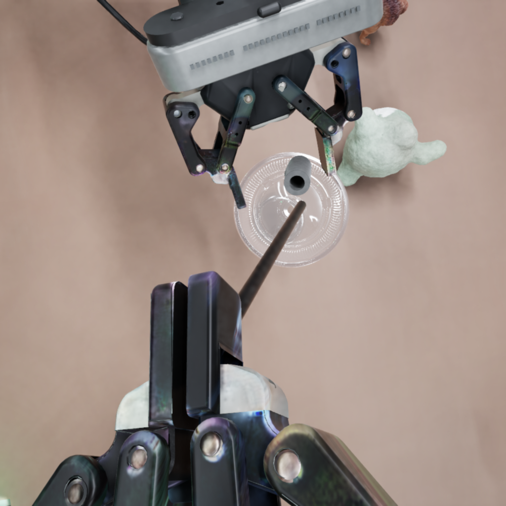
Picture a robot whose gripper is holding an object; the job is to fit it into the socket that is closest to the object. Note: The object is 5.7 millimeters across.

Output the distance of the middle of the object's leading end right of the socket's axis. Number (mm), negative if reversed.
5
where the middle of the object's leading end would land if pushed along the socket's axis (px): (304,181)
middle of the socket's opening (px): (296,183)
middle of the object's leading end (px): (301,205)
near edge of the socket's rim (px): (298,175)

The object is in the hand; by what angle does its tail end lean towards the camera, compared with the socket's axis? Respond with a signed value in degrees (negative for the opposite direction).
4

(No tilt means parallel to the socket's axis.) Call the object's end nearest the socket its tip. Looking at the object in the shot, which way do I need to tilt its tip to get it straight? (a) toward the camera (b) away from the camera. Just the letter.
a

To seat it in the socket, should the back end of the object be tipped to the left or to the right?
right

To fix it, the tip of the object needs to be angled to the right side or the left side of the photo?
It needs to be angled to the left side.
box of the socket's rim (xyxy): [289, 175, 304, 190]
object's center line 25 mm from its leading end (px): (294,216)

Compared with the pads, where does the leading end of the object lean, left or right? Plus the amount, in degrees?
1° right
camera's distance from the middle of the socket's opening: 34.1 cm
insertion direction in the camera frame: [0.13, -0.42, 0.90]
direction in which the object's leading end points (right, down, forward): [0.24, -0.34, 0.91]

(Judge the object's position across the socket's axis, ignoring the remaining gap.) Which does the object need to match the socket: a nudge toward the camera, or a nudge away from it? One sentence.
It needs a nudge away from the camera.

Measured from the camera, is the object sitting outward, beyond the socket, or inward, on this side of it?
Inward
